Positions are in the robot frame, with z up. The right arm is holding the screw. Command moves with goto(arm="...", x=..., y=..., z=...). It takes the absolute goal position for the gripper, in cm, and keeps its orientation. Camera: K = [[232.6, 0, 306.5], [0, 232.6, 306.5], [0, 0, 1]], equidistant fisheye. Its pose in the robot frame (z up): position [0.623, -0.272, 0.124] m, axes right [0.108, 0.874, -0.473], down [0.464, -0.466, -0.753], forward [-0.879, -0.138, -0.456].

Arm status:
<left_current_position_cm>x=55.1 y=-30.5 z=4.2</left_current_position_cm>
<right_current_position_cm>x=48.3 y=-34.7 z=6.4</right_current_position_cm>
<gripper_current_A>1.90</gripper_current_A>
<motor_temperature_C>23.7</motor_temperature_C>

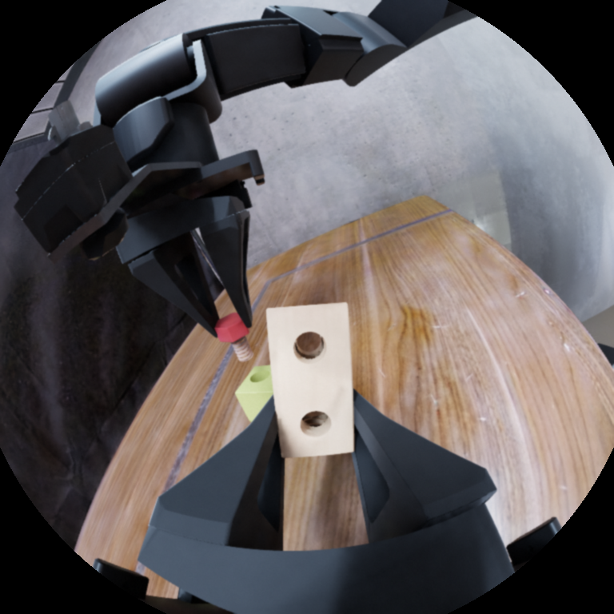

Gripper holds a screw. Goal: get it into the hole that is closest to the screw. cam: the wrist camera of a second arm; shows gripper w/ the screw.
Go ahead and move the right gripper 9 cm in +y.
goto(arm="right", x=48.3, y=-25.7, z=6.4)
